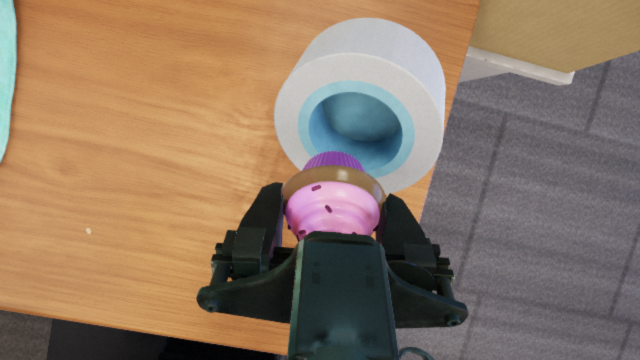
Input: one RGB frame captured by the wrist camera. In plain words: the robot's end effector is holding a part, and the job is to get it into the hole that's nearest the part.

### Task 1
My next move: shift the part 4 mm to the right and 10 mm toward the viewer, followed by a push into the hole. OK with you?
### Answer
No. Tilt the part's back end 12° to the left, pivoting on its leading end. Then make that move, and slide it straight in.
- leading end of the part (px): [333, 171]
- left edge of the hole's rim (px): [309, 119]
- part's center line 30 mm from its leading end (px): [332, 215]
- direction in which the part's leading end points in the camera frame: [0.04, -0.72, 0.70]
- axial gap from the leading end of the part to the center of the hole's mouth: 23 mm
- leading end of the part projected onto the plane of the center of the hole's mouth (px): [342, 145]
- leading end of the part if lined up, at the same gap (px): [345, 160]
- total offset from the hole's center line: 11 mm
